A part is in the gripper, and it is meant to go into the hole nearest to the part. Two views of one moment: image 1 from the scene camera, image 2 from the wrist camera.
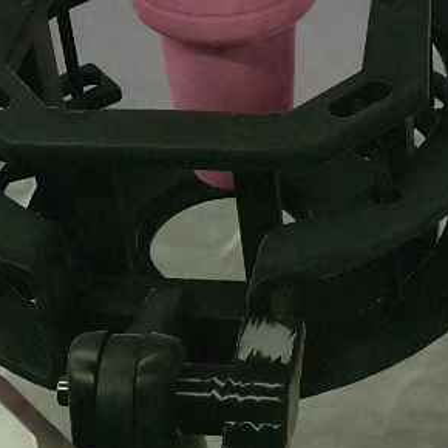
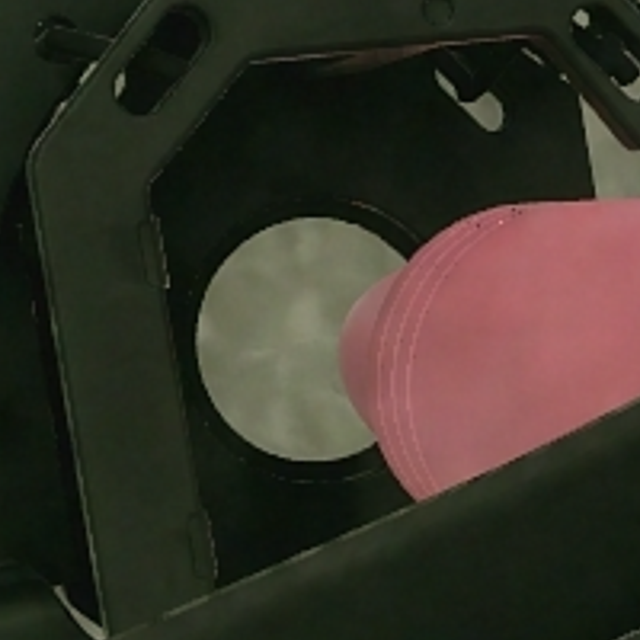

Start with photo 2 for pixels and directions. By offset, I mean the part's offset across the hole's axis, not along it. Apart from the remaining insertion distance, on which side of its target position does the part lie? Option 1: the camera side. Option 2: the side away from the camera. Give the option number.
2
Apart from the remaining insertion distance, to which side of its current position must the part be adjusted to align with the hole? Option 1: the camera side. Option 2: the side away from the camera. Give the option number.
1
